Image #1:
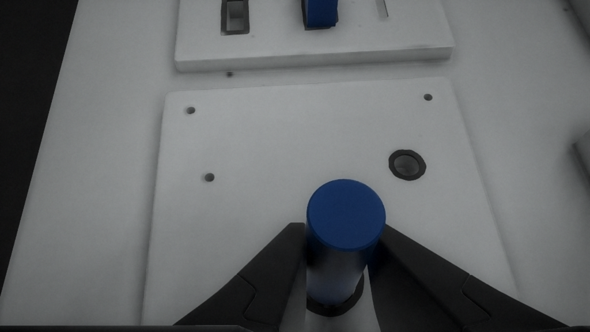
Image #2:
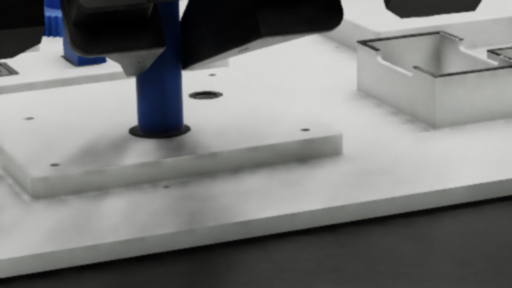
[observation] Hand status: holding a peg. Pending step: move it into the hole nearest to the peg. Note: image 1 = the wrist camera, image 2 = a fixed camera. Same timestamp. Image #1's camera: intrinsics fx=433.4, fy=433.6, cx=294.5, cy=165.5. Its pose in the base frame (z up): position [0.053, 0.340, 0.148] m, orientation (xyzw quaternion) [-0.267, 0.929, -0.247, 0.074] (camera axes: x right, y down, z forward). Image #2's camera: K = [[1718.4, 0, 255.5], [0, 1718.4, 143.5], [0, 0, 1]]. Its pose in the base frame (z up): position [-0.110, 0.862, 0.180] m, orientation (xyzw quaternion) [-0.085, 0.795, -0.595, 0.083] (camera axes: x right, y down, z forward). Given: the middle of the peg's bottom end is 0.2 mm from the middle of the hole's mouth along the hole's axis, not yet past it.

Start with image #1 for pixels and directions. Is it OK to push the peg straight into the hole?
Yes. It's lined up and straight, so guide it straight in.
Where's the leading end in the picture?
(329, 278)
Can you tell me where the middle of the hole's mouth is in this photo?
(328, 279)
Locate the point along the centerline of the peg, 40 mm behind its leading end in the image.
(341, 229)
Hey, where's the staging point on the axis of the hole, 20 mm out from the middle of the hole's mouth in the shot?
(332, 258)
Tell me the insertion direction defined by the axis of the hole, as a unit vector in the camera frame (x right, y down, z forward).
[0.00, 0.50, 0.87]
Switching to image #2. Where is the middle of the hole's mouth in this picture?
(159, 130)
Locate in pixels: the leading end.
(160, 129)
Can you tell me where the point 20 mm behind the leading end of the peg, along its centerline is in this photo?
(158, 74)
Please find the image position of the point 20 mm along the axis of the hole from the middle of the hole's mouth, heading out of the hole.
(157, 74)
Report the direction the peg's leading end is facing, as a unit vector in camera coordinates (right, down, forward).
[0.03, 0.96, 0.28]
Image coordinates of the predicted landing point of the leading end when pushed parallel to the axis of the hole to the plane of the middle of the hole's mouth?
(160, 129)
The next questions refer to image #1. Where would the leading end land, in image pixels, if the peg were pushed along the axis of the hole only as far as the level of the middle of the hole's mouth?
(329, 278)
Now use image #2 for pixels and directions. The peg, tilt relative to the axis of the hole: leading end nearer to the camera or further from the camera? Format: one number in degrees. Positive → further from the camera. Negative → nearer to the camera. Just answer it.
+0.3
